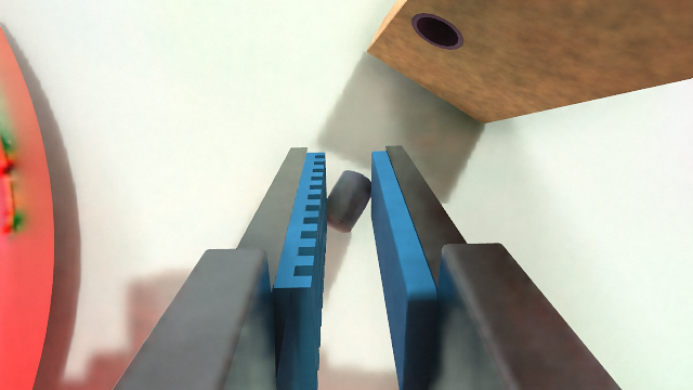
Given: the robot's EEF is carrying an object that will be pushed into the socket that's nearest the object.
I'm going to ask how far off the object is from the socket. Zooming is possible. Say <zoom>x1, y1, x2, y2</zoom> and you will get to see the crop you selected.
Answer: <zoom>210, 0, 550, 340</zoom>
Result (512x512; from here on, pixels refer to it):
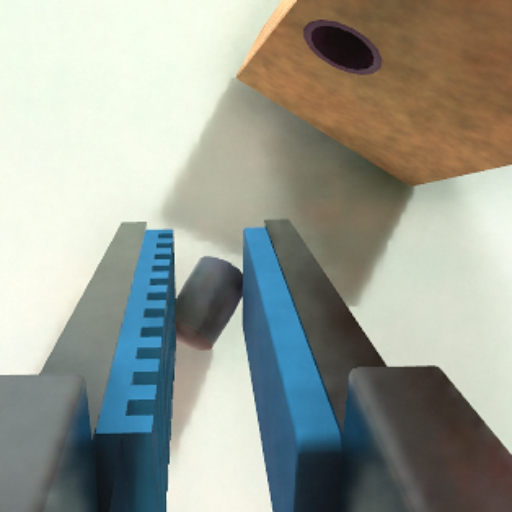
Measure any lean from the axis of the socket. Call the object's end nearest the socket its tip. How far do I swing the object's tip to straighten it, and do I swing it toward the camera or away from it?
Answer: 21°, toward the camera
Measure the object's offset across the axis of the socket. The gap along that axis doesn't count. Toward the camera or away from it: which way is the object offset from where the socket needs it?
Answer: Away
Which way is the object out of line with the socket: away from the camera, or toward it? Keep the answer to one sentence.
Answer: It is out of line away from the camera.
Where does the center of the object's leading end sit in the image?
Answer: [224, 271]
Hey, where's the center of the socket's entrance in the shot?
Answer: [341, 48]
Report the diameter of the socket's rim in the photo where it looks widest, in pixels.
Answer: 68 px
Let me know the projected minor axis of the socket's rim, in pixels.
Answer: 34 px
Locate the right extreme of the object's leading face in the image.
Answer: [249, 284]
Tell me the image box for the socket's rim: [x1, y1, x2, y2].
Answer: [311, 26, 374, 69]
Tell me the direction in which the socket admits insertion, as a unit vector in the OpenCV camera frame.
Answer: [0.47, -0.88, 0.03]
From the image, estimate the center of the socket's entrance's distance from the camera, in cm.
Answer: 9.4 cm
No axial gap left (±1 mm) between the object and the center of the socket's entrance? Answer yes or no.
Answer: No
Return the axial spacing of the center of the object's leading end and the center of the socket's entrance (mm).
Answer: 35.4 mm
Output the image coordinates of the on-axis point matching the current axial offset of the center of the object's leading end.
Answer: [225, 267]
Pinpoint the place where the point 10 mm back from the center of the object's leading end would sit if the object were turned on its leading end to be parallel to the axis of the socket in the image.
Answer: [193, 329]
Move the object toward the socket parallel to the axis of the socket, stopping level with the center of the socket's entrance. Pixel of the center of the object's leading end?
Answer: [332, 66]
